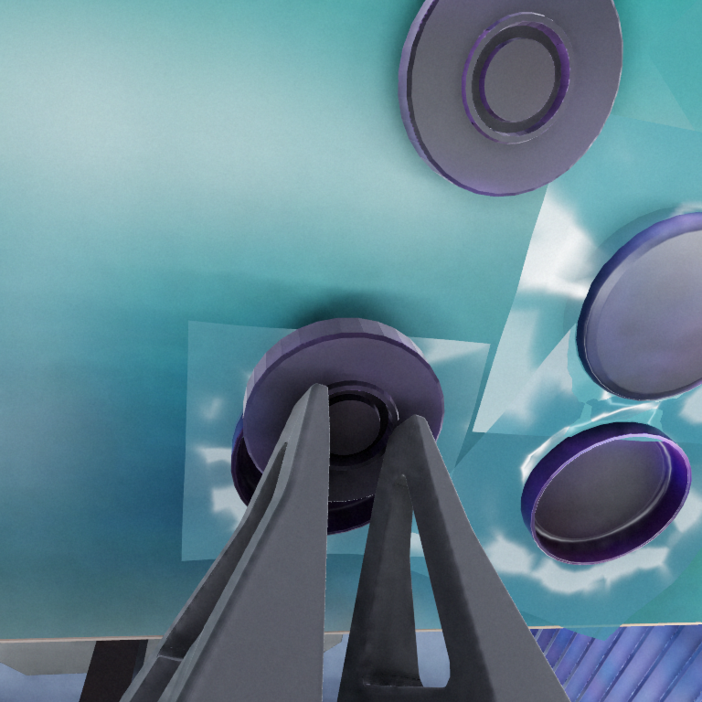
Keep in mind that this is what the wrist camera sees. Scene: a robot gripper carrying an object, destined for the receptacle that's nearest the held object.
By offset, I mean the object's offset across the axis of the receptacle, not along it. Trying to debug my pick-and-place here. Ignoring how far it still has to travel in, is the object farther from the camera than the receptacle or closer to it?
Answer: Closer

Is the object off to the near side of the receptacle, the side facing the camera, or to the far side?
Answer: near

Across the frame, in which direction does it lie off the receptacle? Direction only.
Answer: right

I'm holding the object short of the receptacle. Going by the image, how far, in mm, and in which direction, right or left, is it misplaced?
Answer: 7.4 mm, right

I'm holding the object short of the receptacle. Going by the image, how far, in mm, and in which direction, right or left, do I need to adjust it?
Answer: 7.4 mm, left
